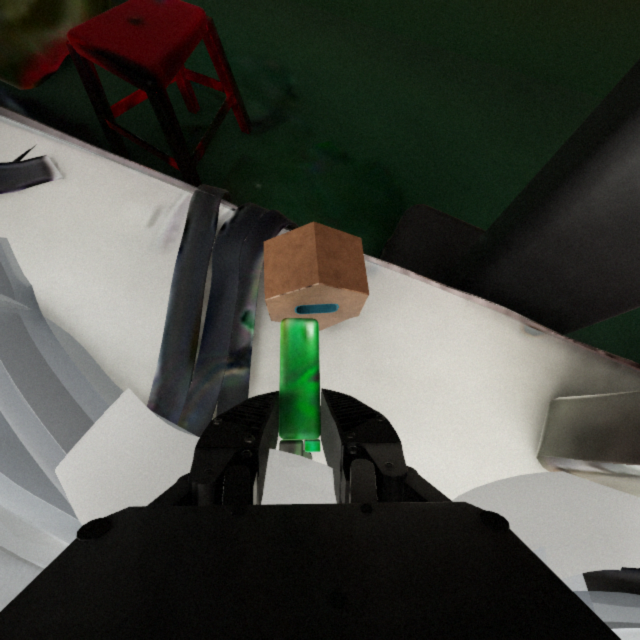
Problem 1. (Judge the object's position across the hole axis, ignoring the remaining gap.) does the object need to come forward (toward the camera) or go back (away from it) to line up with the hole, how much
back, 9.2 mm

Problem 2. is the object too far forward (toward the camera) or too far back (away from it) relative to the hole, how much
too far forward, 9.2 mm

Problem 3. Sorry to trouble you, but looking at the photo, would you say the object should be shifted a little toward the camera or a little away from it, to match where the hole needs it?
away

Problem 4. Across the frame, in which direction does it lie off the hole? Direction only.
left

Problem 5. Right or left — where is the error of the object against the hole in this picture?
Left

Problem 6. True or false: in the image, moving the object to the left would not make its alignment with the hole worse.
False

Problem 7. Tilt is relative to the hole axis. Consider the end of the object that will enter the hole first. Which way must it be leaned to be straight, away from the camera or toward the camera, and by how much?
Away from the camera, 3.8°

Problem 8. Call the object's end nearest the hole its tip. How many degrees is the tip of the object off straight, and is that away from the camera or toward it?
3.8°, toward the camera

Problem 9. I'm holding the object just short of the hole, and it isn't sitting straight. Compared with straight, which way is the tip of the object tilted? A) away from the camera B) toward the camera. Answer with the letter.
B

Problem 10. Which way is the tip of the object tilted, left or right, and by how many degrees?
Right, 4.1 degrees

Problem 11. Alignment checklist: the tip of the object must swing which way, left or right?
left

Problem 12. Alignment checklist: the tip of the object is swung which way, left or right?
right
